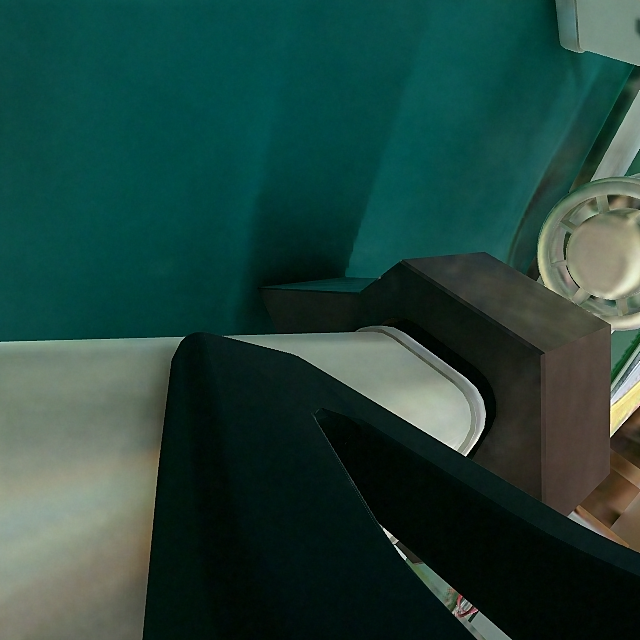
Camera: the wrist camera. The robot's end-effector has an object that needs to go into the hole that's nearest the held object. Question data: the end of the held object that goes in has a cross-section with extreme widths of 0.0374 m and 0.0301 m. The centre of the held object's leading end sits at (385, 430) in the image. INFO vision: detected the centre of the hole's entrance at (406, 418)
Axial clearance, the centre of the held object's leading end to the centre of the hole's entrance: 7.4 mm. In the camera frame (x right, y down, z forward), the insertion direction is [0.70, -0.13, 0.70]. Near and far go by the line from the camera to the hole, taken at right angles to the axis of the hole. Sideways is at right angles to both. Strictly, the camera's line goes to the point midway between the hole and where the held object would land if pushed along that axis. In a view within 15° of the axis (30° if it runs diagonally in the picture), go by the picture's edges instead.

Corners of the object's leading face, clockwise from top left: (377, 310), (505, 404), (394, 553), (289, 451)
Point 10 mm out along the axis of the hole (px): (376, 432)
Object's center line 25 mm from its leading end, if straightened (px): (292, 472)
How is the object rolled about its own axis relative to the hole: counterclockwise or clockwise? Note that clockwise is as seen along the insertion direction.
Clockwise
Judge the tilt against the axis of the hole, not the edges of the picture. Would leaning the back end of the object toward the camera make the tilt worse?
Yes
